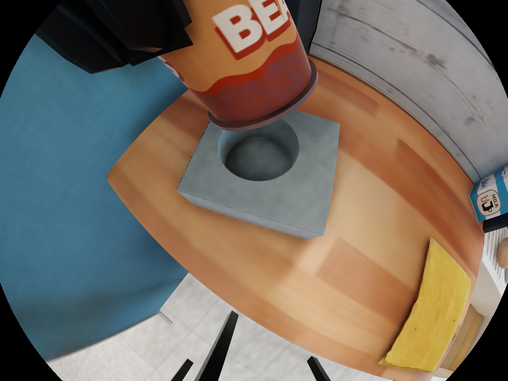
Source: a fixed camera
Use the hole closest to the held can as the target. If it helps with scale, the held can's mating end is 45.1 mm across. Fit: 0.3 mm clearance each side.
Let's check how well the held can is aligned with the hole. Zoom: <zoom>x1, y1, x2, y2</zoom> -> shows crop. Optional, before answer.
<zoom>130, 0, 420, 290</zoom>
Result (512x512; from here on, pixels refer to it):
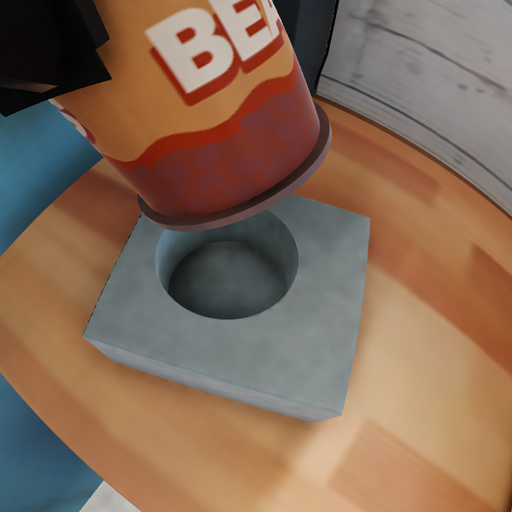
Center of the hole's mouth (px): [226, 252]
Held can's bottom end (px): [228, 152]
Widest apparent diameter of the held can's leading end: 205 px
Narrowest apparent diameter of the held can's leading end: 108 px
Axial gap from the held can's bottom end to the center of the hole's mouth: 40.2 mm
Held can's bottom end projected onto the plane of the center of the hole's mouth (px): [227, 251]

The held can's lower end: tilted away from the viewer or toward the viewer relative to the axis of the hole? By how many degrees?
Toward, 5°

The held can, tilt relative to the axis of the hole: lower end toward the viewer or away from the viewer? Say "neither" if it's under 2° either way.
Toward
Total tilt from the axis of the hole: 26°
